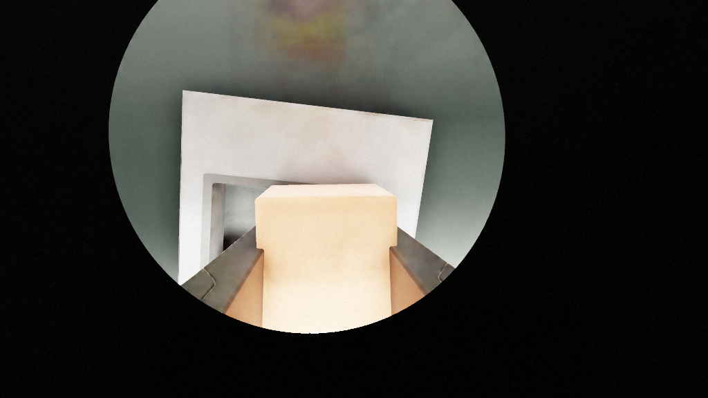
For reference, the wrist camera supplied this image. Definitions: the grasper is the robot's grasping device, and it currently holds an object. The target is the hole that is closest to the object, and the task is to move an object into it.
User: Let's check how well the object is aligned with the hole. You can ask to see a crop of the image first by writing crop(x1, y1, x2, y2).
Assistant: crop(150, 0, 540, 390)
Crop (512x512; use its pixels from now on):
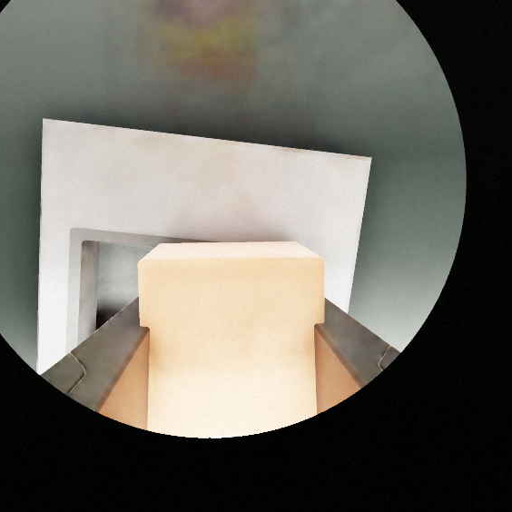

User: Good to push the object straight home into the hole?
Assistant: No. Swing the object's rear end 5.6 deg to the far side, pivoting on its leading end. Twist it 6.5 deg clockwise, as seen from its rear end. Move the object 19.7 mm left and 5.5 mm to the far side. Then push it straight in.

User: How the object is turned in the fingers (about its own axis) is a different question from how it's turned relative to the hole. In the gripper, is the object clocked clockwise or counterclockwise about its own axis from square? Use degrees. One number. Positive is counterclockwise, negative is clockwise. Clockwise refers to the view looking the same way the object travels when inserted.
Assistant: +0.6

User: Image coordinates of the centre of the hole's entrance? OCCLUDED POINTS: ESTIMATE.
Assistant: (150, 314)

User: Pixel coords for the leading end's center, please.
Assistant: (230, 310)

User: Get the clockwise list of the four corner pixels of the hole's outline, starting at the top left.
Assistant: (81, 239), (227, 253), (213, 383), (76, 373)

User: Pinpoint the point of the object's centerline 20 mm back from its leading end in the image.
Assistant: (232, 329)

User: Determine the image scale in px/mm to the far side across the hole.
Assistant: 3.7

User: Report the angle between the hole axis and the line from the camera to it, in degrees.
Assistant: 19.8

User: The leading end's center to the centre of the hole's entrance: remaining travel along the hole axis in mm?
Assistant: 2.4 mm

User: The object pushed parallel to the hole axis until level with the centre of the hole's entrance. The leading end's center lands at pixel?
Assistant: (229, 307)
